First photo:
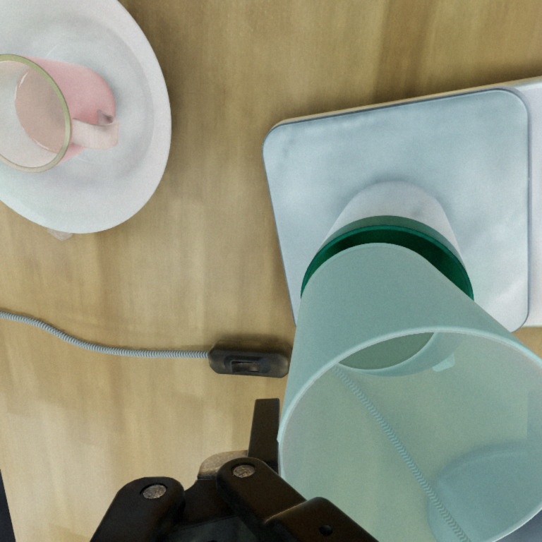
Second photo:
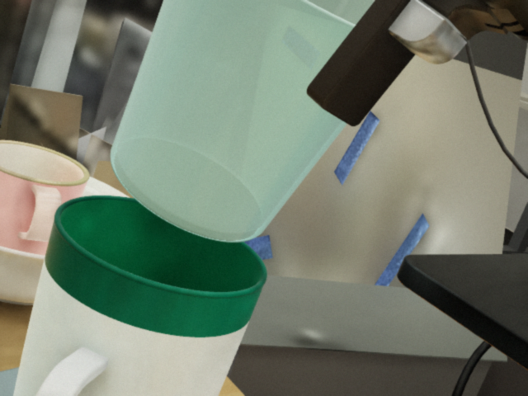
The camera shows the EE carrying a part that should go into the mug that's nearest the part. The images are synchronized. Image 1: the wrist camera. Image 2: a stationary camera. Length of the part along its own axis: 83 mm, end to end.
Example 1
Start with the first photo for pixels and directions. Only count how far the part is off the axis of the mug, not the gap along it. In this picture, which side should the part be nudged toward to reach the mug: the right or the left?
It should be nudged toward the right.

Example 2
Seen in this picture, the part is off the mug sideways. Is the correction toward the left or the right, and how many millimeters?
Toward the right, 4.5 mm

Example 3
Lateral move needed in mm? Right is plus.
4.5 mm

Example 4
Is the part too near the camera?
Yes

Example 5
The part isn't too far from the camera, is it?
No, it isn't.

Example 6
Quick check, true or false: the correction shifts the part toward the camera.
False

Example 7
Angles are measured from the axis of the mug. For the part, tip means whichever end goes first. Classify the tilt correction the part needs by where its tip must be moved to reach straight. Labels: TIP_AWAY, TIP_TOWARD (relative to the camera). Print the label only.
TIP_TOWARD

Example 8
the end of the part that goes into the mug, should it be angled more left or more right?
right

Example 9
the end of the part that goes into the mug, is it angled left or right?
left

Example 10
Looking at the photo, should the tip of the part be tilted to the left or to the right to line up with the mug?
To the right.
